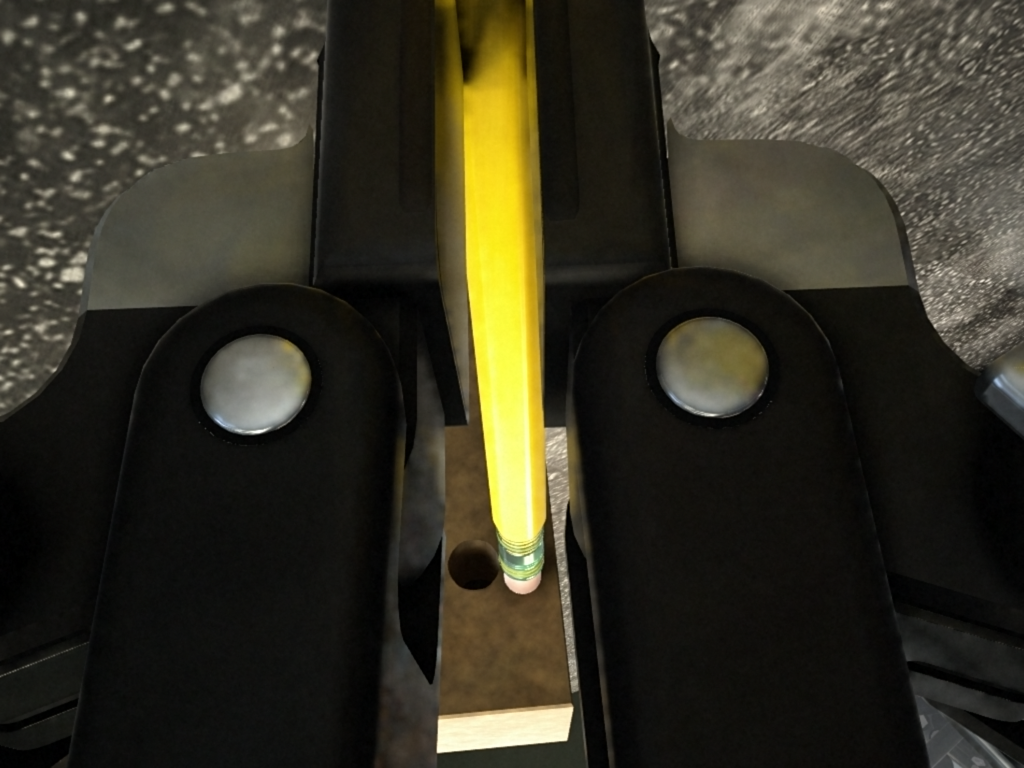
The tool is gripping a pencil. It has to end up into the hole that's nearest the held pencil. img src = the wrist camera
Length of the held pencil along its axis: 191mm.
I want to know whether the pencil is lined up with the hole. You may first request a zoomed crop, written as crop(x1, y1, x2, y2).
crop(420, 480, 660, 720)
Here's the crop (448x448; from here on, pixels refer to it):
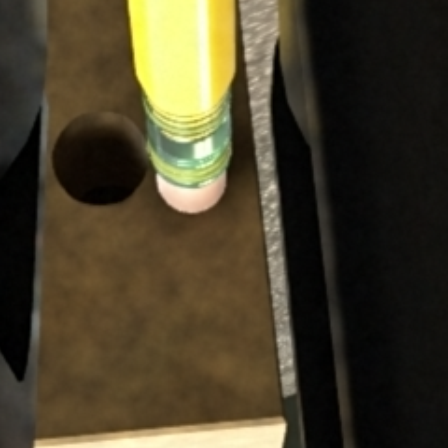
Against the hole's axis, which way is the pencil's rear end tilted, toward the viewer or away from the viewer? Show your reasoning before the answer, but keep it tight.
Leading end at x=191, y=182
30 mm back along its center line: x=183, y=42
If it were straight, that would be at x=189, y=72
The difference has a component of 30.6 px away from the viewer
At about 12.08 px/mm, that's 30.6 / 12.08 = 2.5 mm
Its rear end leans asin(2.5 / 30) = 5° that way, so its leading end points toward the viewer
=> away
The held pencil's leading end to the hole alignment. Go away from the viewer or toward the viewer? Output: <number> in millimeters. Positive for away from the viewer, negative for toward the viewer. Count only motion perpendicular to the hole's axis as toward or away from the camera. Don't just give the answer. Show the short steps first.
Leading end at x=191, y=182, hole at x=100, y=157
Gap along the axis ≈ 1.5 mm
Pushed straight in, it lands at x=192, y=187
Its miss has a component of 38.2 px toward the viewer
Scale that way ≈ 10.52 px/mm
Offset = 38.2 / 10.52 = 3.6 mm
=> 3.6
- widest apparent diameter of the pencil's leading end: 68 px
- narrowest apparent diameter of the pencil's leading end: 64 px
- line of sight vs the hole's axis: 17°
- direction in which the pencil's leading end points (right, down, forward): [0.03, 0.52, 0.85]
